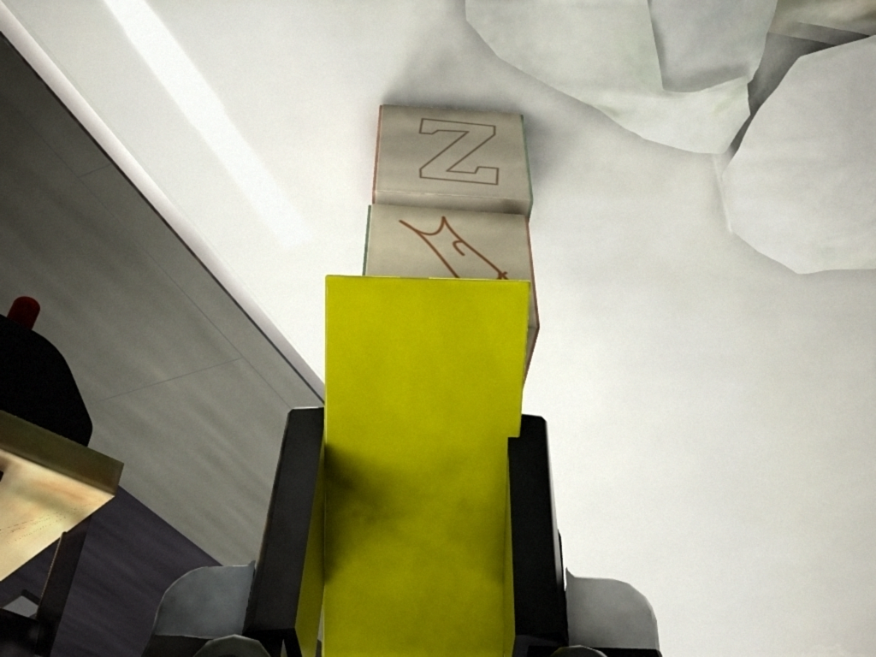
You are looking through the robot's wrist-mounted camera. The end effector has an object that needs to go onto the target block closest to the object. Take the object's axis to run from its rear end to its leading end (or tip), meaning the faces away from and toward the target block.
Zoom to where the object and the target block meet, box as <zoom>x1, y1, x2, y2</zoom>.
<zoom>110, 157, 610, 657</zoom>
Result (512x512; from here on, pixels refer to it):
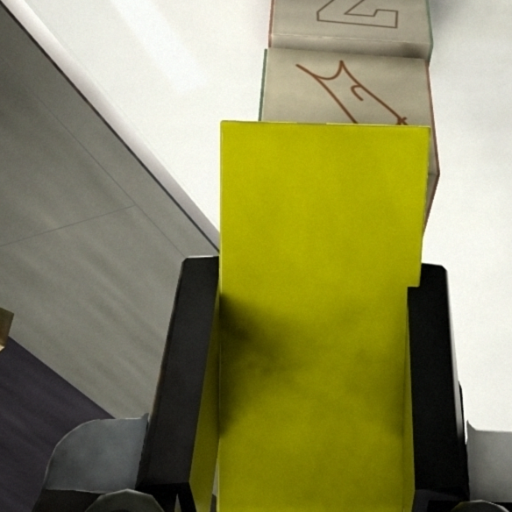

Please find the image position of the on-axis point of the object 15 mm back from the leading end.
(317, 347)

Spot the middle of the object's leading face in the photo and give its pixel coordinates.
(320, 276)

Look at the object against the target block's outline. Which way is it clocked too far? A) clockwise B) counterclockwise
B

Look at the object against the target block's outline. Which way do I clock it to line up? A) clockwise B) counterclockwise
A

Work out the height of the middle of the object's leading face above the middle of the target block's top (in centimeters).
1.26

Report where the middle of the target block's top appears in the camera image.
(339, 225)

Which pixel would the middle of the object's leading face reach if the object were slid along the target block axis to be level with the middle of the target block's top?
(321, 217)

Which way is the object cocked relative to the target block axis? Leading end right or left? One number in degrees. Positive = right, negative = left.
+1

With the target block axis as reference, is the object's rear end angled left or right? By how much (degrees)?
1° left

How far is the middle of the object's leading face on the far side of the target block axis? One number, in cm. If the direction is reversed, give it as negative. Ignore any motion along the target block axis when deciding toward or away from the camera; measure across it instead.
-0.23

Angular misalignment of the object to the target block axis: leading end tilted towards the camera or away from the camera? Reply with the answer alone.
Away

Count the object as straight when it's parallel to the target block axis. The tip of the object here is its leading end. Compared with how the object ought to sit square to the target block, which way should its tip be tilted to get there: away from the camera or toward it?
Toward it

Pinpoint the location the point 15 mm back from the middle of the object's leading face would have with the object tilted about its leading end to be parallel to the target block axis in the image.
(318, 357)

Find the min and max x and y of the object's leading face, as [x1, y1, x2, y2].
[220, 118, 430, 398]

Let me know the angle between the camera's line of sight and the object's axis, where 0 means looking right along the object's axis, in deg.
44

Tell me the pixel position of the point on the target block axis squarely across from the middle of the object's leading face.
(339, 284)
